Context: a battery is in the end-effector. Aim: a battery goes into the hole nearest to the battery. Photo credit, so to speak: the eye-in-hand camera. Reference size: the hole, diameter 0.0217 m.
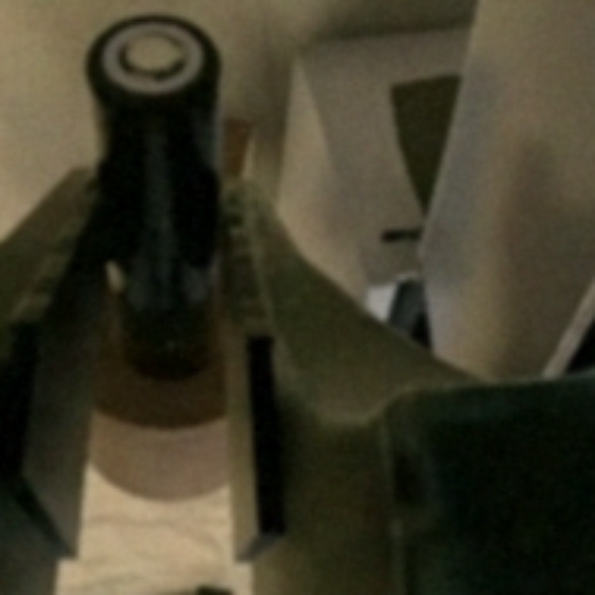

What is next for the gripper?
It's lined up and straight, so push it straight in.
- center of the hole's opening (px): [167, 330]
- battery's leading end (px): [165, 311]
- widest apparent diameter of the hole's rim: 114 px
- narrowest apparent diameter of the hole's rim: 97 px
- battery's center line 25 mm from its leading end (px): [162, 234]
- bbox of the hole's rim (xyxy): [110, 283, 224, 381]
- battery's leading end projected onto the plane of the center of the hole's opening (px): [166, 328]
